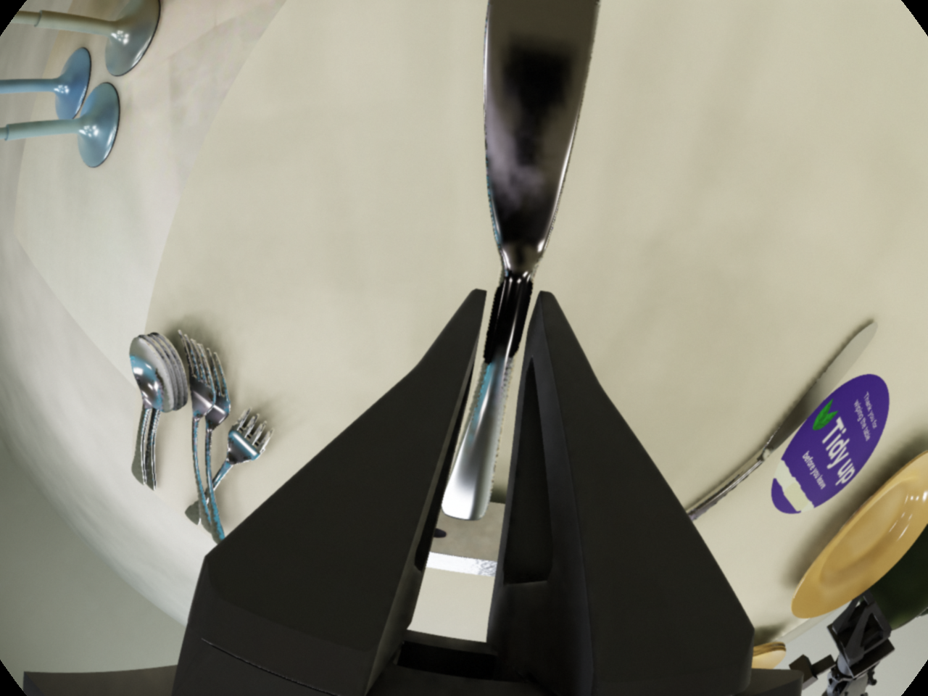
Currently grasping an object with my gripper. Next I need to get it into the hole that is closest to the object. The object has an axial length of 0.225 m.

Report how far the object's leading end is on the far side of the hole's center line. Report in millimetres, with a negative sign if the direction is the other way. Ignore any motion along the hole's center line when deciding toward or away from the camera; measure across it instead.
-5.2
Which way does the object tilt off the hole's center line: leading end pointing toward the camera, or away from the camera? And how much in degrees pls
toward, 1°
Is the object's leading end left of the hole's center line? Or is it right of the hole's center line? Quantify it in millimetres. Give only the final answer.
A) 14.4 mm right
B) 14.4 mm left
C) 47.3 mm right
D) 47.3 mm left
A
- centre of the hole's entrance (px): (426, 531)
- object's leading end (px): (461, 518)
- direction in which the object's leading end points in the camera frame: [-0.11, 0.78, 0.62]
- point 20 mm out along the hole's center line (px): (428, 514)
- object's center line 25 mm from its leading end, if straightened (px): (468, 489)
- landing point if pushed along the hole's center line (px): (454, 545)
